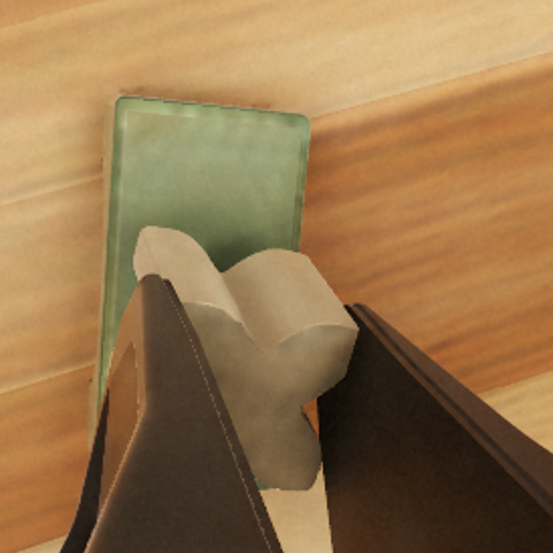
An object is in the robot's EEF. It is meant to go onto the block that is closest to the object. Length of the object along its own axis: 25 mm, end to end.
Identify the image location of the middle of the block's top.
[202, 307]

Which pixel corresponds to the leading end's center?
[207, 317]

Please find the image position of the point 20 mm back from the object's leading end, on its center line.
[238, 383]

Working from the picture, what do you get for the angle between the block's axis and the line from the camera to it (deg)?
14°

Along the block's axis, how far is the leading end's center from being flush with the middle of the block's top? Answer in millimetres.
Unclear when looking along the axis: about 7 to 25 mm. A look from the side would settle it.

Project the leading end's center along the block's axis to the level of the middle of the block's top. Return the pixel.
[193, 295]

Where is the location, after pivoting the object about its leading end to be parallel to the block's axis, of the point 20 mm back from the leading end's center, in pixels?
[231, 351]

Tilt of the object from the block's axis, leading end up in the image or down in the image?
Up

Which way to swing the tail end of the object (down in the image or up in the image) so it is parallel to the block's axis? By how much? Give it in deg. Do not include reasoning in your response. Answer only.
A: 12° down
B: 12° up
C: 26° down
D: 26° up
B

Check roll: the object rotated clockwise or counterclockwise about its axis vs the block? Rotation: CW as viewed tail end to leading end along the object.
Clockwise

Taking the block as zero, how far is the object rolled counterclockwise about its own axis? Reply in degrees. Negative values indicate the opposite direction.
-7

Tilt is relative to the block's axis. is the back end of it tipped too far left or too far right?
right

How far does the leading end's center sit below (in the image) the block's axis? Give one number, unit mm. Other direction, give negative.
-2

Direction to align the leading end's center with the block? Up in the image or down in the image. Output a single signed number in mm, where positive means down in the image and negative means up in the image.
+2
